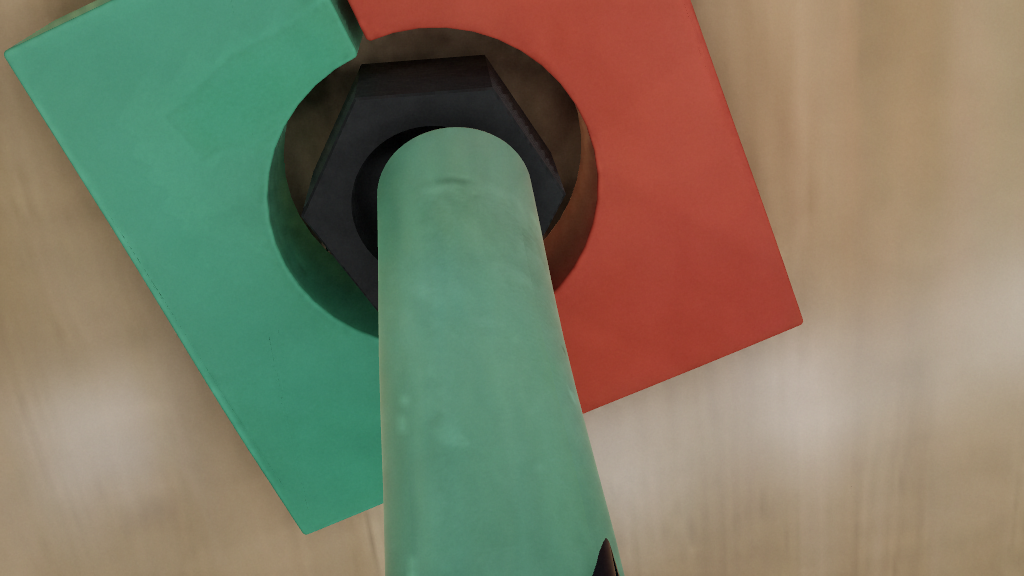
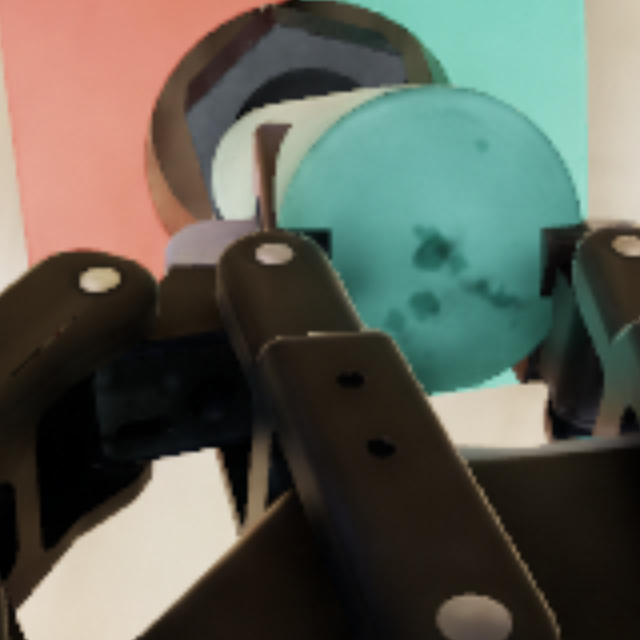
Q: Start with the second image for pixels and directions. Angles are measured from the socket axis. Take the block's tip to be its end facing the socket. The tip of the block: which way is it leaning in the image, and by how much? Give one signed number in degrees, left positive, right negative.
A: 6°
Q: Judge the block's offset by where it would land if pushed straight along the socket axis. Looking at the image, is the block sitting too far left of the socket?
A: Yes
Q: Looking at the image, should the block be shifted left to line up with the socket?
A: No
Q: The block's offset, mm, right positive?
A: -8.1 mm
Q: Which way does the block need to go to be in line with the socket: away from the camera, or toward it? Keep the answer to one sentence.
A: It needs to go toward the camera.
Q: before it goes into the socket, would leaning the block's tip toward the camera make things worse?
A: no
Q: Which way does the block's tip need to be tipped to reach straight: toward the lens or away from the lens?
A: Toward the lens, by 12°.
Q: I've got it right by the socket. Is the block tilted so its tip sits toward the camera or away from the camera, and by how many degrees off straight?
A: Tip away from the camera, 12°
